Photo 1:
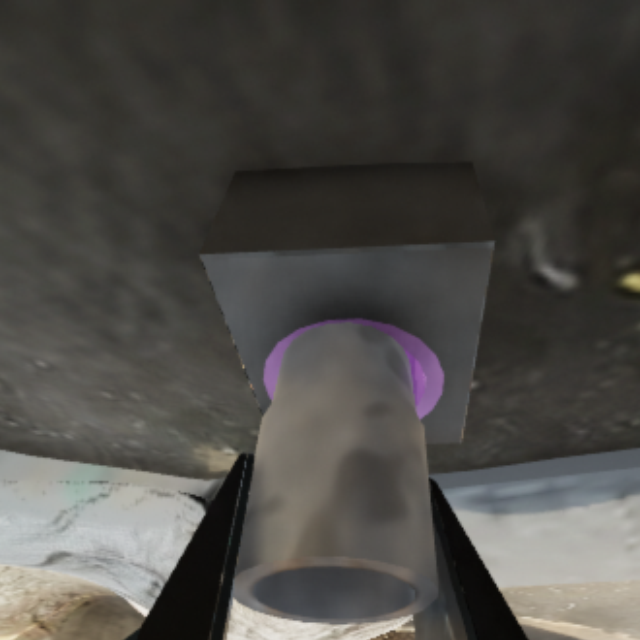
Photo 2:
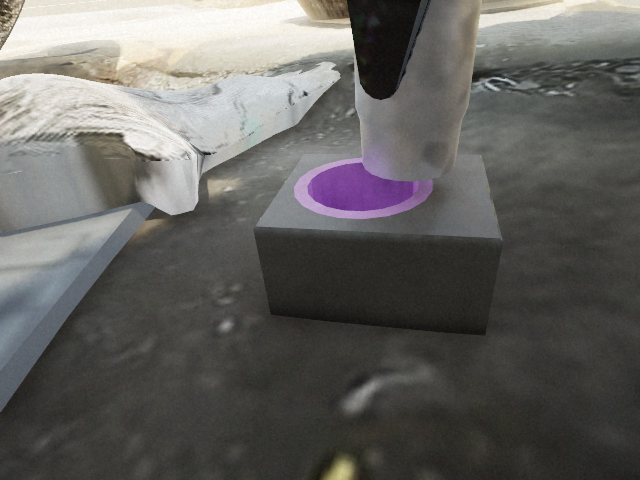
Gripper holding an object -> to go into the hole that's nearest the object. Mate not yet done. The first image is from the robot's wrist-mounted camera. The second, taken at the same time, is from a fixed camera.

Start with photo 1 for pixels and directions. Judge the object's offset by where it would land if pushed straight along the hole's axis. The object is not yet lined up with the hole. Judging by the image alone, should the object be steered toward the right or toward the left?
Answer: Toward the right
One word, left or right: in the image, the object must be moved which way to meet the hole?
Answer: right
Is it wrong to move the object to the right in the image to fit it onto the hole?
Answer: No
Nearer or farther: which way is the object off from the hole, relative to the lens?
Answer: Nearer
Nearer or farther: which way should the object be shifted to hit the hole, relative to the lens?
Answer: Farther
